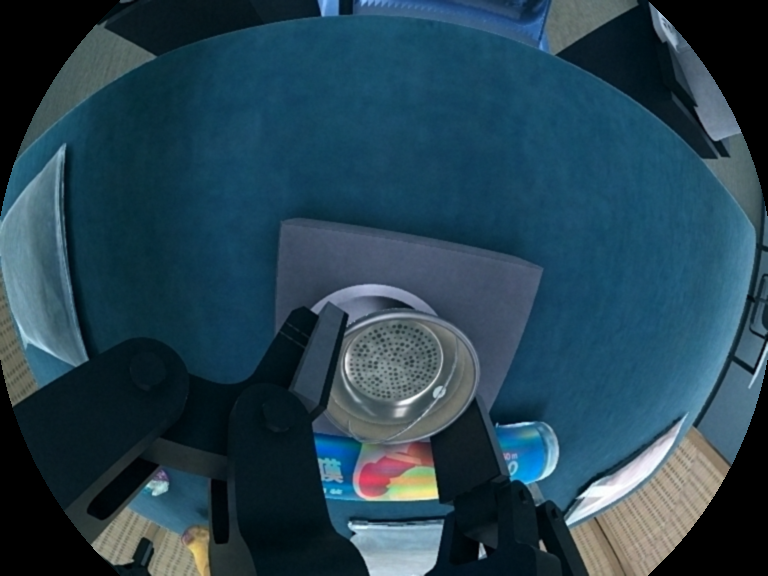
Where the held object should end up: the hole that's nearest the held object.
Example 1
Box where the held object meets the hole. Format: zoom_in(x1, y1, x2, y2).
zoom_in(240, 160, 540, 460)
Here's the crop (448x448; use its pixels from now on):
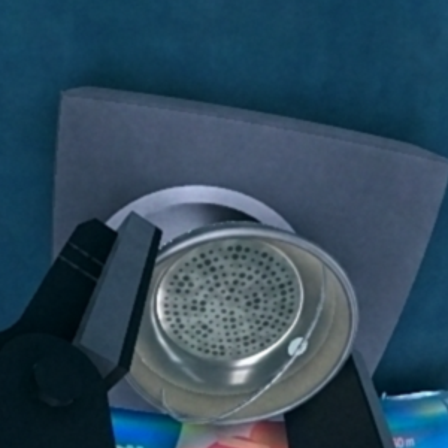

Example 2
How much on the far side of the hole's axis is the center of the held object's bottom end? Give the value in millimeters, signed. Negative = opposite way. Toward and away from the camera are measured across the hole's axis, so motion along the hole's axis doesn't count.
-9.5

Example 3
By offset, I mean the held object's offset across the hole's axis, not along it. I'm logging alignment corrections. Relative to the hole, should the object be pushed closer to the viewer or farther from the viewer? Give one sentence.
It should be pushed farther from the viewer.

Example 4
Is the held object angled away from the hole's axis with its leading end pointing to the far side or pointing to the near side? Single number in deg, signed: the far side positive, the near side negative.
-0.1

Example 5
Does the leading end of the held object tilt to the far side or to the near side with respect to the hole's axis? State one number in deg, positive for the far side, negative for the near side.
-0.1
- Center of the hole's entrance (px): (196, 298)
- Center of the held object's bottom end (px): (230, 304)
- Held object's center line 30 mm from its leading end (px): (247, 398)
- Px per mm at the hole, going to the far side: 3.0
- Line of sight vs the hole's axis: 32.7°
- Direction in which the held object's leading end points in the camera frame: [-0.07, -0.30, 0.95]
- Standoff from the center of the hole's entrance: 18.4 mm
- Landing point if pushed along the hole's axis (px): (224, 267)
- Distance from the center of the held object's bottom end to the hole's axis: 12.6 mm
